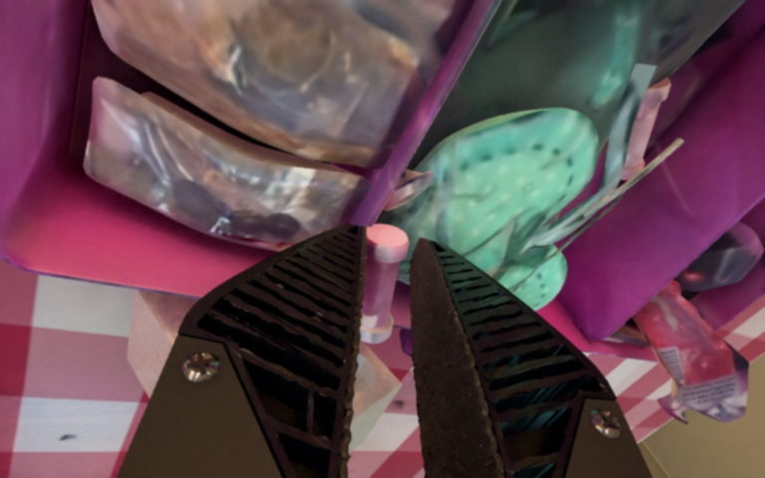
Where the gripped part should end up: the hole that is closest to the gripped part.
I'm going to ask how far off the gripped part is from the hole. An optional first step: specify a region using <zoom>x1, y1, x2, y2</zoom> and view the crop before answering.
<zoom>280, 170, 550, 440</zoom>
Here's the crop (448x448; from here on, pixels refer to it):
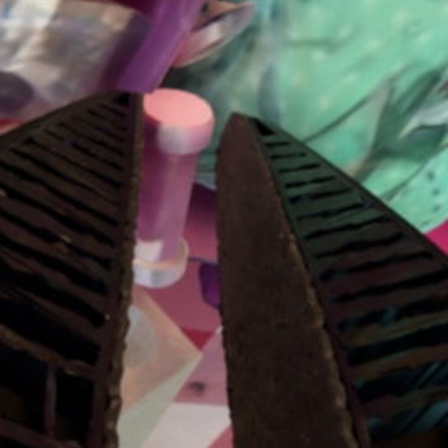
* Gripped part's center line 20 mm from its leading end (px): [170, 176]
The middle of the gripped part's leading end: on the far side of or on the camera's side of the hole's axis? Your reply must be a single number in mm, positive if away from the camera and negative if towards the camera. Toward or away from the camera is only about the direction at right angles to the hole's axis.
2.6
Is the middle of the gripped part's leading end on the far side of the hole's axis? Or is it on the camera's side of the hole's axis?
Far side
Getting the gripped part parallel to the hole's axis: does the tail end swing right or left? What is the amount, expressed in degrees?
12° right
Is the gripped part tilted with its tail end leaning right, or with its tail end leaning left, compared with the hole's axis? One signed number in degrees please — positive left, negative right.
12
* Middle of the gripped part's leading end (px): [150, 265]
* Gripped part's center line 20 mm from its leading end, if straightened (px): [194, 185]
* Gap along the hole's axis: 16.1 mm
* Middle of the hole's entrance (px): [120, 332]
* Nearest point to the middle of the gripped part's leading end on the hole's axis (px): [151, 276]
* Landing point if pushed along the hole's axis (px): [120, 320]
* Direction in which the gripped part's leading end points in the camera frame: [-0.18, 0.85, 0.50]
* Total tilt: 12°
